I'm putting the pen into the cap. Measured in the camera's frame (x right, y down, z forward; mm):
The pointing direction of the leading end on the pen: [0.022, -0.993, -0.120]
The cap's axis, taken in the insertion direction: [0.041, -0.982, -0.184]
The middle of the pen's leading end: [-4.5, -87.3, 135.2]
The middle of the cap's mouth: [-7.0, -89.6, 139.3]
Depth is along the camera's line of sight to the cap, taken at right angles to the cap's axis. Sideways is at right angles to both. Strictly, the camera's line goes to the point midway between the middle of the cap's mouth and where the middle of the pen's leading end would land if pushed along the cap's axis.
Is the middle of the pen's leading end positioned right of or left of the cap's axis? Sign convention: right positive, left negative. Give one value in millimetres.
2

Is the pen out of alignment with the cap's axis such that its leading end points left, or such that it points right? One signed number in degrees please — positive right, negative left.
-1

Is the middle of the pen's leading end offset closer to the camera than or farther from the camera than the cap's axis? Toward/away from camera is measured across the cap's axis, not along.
closer

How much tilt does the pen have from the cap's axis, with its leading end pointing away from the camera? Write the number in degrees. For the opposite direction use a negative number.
4
